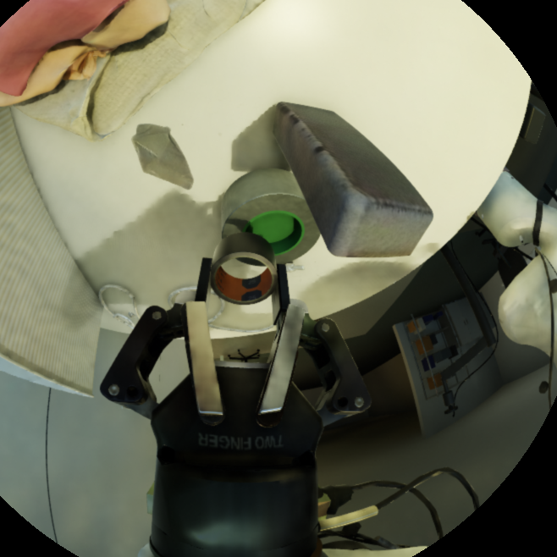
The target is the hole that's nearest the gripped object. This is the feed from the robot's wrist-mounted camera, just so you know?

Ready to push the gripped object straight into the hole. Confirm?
Not yet. Swing the gripped object's back end 3° to the right and 17° away from the viewer, pivoting on its leading end. Move the gripped object 0.0262 m to the right and 0.0113 m away from the viewer. Then guide it straight in.
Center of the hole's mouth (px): (273, 235)
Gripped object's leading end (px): (244, 259)
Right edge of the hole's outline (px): (302, 231)
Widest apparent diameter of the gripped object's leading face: 61 px
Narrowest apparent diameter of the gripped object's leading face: 50 px
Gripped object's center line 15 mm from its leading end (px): (243, 271)
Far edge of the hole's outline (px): (275, 254)
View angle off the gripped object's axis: 35°
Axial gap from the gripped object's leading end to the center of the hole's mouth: 0.0298 m
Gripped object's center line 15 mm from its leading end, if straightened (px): (246, 275)
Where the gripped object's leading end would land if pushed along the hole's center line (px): (241, 231)
